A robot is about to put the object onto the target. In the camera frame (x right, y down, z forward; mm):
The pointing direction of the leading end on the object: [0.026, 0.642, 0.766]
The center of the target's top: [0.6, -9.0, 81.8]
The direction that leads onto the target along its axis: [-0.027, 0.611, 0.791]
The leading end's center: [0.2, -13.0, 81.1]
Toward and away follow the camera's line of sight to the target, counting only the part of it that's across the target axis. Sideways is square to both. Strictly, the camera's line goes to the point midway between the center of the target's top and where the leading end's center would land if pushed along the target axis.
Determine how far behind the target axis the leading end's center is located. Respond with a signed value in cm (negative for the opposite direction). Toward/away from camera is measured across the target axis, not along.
0.27
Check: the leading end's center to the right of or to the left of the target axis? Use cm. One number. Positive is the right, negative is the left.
-0.06
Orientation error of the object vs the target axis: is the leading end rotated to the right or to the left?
right
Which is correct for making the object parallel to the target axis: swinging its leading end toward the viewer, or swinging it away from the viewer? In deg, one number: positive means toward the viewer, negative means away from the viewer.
-2
